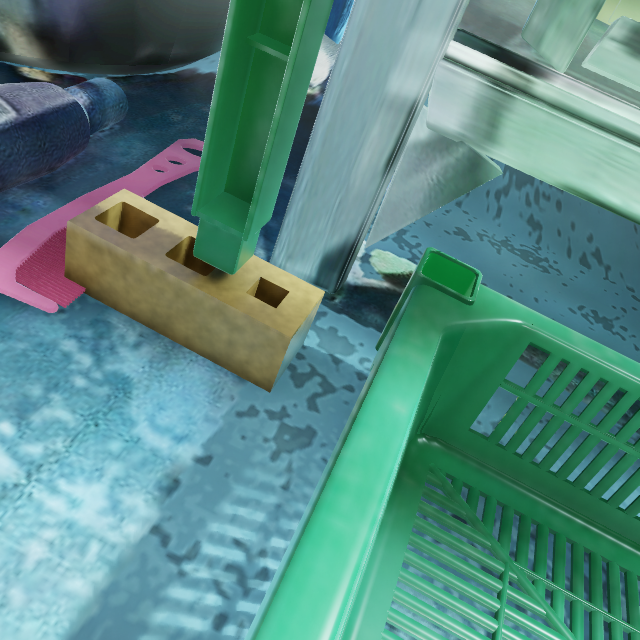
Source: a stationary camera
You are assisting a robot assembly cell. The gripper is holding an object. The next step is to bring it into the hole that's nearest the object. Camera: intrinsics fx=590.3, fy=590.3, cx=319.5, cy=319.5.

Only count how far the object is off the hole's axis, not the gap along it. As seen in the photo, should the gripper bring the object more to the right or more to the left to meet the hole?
It should bring it more to the left.

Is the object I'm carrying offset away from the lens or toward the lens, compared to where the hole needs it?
It's offset toward the lens.
